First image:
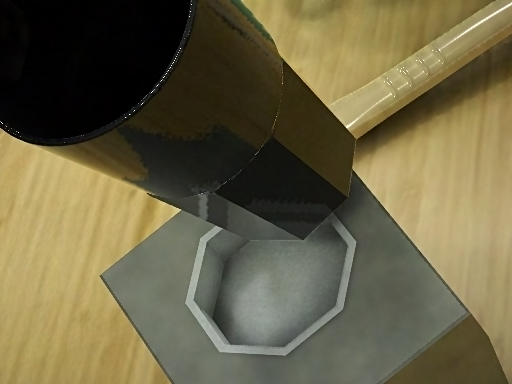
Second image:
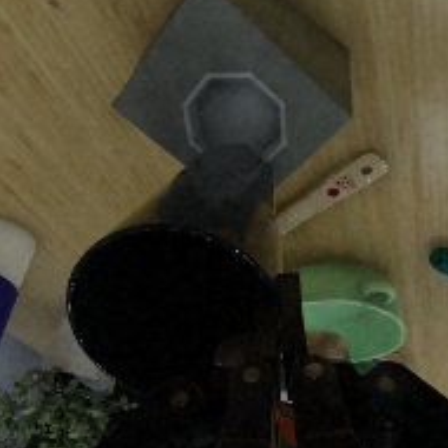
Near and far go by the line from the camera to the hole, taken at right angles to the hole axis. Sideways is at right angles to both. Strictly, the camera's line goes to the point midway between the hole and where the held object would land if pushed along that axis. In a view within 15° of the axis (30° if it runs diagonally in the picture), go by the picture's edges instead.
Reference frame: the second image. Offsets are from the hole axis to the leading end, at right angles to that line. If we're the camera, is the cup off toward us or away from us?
away from us

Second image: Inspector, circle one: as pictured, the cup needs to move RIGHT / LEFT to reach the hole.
Left

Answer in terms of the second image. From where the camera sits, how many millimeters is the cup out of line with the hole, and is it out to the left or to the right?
13.4 mm, to the right

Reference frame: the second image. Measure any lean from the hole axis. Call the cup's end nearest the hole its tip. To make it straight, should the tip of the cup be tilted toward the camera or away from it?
The tip should be tilted 9° toward the camera.

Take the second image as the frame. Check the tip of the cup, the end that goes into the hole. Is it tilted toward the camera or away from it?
Away from it

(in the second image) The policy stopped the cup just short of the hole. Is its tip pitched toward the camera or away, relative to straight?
Its tip is pitched away from the camera.
